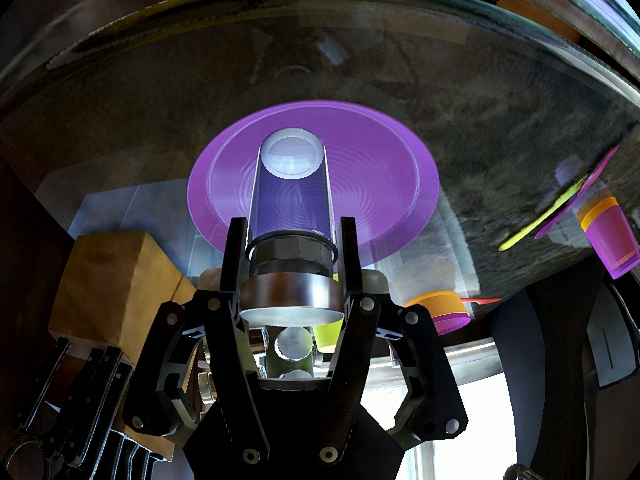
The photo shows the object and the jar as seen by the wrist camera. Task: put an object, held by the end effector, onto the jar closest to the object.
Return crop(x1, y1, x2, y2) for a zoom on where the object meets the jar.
crop(220, 200, 390, 370)
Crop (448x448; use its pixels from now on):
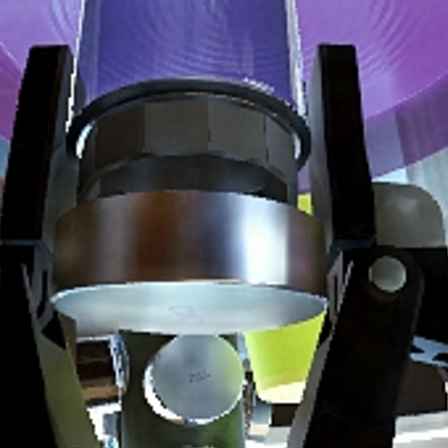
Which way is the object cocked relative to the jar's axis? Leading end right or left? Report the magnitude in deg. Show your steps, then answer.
Leading end at x=189, y=237
10 mm back along its center line: x=189, y=297
If it were straight, that would be at x=190, y=295
The difference has a component of 1.6 px left
At about 6.41 px/mm, that's 1.6 / 6.41 = 0.2 mm
Its rear end leans asin(0.2 / 10) = 1° that way, so its leading end points right
Final answer: Right, 1°
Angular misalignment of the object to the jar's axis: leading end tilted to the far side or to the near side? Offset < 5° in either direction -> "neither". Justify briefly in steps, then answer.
If it were straight, the object would be seen about 66° from end-on
It's seen about 73° from end-on
Its rear end leans 73 - 66 = 7° to the far side, so its leading end points to the near side
Final answer: Near side
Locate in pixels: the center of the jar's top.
x=189, y=205
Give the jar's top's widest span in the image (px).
221 px
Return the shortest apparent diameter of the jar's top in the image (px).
100 px
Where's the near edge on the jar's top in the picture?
x=188, y=148
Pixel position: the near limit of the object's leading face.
x=188, y=189
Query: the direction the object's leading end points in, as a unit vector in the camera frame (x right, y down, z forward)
[-0.03, -0.89, 0.46]
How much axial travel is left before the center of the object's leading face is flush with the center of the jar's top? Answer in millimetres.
6.5 mm
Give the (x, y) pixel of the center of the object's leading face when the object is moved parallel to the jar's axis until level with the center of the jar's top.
x=189, y=201
